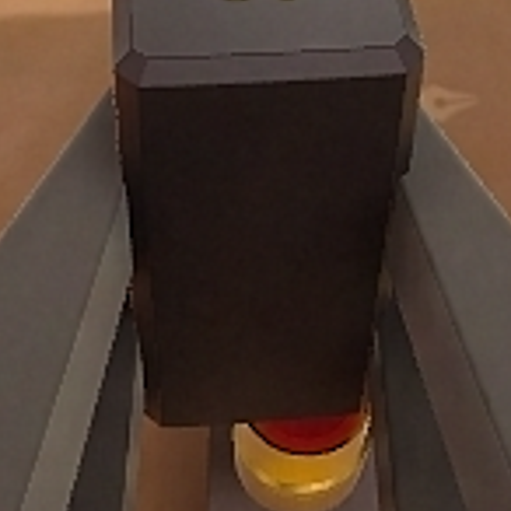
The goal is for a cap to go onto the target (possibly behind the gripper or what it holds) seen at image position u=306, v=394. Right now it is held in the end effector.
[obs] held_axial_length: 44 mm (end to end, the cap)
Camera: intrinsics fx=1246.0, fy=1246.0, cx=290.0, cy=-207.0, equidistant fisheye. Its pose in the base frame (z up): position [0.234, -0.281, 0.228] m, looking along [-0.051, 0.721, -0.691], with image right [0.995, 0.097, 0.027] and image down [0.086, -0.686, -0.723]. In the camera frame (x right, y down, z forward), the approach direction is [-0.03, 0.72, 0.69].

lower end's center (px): (250, 330)
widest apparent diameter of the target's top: 135 px
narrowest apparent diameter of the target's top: 121 px
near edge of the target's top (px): (303, 456)
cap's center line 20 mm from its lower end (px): (253, 192)
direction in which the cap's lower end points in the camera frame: [-0.03, 0.86, 0.50]
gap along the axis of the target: 8.5 mm
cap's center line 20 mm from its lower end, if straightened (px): (250, 239)
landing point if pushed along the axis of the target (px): (250, 360)
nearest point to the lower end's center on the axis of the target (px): (310, 365)
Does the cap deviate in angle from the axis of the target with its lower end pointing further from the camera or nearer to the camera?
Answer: nearer
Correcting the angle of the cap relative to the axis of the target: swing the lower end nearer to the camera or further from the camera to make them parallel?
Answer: further
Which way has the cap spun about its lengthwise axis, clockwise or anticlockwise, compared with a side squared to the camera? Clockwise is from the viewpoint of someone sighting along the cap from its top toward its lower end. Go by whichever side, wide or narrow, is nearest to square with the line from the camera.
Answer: anticlockwise
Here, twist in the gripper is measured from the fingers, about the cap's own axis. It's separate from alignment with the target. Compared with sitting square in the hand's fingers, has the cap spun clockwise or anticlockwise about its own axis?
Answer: anticlockwise
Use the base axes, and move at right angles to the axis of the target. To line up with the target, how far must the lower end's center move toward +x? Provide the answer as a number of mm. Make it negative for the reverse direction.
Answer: 5.8
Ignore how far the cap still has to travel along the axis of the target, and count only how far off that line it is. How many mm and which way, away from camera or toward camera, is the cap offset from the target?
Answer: 3.3 mm away from the camera.
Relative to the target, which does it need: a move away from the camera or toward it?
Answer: toward
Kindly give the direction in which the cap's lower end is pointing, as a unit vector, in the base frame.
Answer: [0.01, -0.23, -0.97]
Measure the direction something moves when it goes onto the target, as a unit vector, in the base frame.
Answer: [0.00, 0.00, -1.00]
